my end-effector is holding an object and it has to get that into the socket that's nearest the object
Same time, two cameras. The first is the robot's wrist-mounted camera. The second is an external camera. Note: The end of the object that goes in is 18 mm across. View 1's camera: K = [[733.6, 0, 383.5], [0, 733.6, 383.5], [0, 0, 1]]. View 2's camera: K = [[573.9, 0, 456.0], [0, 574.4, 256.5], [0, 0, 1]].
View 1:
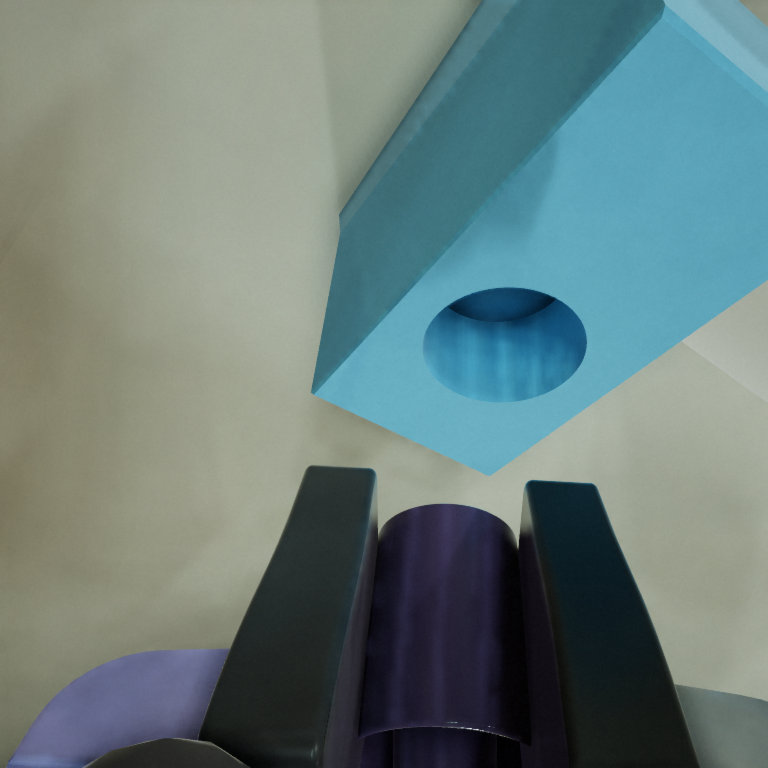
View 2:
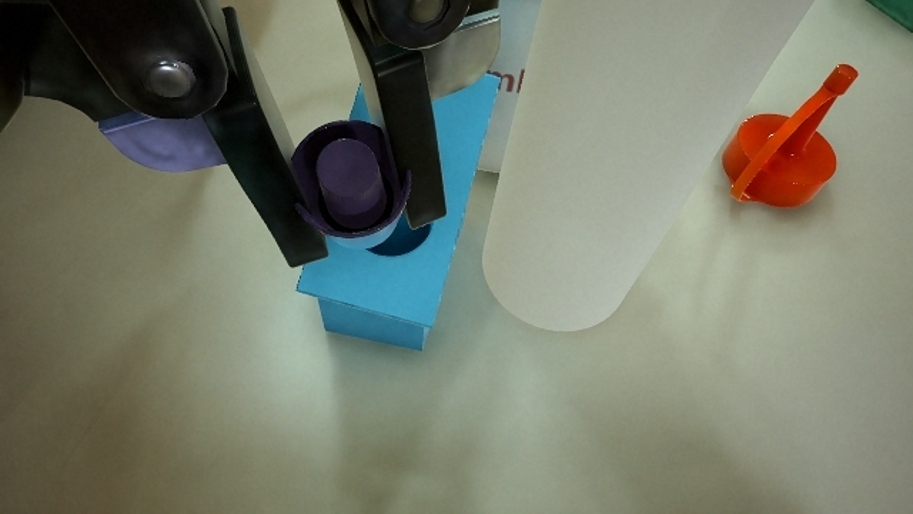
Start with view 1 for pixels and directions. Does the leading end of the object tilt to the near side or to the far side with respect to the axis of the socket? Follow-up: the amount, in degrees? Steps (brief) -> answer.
If it were straight, the object would be seen about 60° from end-on
It's seen about 58° from end-on
Its back end leans 60 - 58 = 2° to the near side, so its leading end points to the far side
Answer: Far side, 2°
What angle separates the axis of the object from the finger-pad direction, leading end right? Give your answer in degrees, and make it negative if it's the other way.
-1
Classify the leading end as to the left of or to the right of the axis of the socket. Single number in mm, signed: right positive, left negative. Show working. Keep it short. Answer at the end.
Leading end at (446, 541), socket at (503, 349)
Gap along the axis ≈ 27.7 mm
Pushed straight in, it lands at (449, 362)
Its miss has a component of 54.3 px left
Scale that way ≈ 7.46 px/mm
Offset = 54.3 / 7.46 = 7.3 mm
Answer: -7.3
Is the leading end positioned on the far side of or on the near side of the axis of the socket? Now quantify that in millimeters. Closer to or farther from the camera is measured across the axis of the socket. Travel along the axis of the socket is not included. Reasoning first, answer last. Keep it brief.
Leading end at (446, 541), socket at (503, 349)
Gap along the axis ≈ 27.7 mm
Pushed straight in, it lands at (449, 362)
Its miss has a component of 11.8 px to the far side
Scale that way ≈ 5.17 px/mm
Offset = 11.8 / 5.17 = 2.3 mm
Answer: Far side, 2.3 mm
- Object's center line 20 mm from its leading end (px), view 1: (444, 728)
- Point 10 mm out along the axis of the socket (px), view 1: (506, 406)
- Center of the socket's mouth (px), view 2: (390, 212)
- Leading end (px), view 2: (359, 210)
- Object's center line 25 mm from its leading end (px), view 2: (348, 173)
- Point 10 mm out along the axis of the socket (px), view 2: (390, 203)
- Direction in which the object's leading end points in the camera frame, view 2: [-0.10, 0.14, 0.98]
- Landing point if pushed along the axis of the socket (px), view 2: (366, 232)
